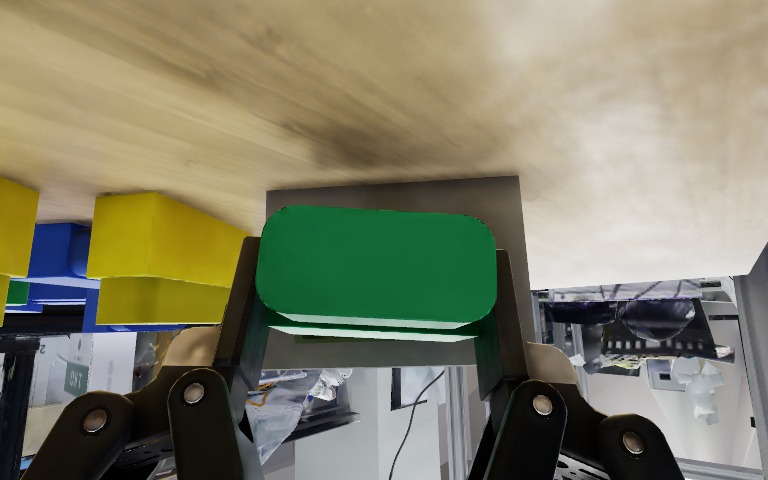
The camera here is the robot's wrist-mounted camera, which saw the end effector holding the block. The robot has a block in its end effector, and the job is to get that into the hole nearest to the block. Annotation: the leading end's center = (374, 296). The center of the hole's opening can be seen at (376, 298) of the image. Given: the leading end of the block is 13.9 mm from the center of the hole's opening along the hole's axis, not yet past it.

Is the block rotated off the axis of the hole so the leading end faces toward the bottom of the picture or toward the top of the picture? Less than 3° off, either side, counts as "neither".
down

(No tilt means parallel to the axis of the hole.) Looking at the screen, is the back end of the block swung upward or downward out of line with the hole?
upward

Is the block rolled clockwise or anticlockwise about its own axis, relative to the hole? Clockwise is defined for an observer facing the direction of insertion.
clockwise

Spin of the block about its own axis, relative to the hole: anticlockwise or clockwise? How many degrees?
4° clockwise

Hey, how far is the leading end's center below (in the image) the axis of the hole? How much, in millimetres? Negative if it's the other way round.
0.1

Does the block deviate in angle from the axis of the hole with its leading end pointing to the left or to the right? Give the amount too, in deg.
8° left

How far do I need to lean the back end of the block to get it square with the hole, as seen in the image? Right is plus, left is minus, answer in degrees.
-8°
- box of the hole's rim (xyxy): [302, 257, 455, 339]
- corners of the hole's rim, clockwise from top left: (302, 264), (450, 257), (455, 335), (302, 339)
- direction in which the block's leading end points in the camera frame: [-0.04, 0.29, 0.96]
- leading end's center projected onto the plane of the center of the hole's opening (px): (377, 298)
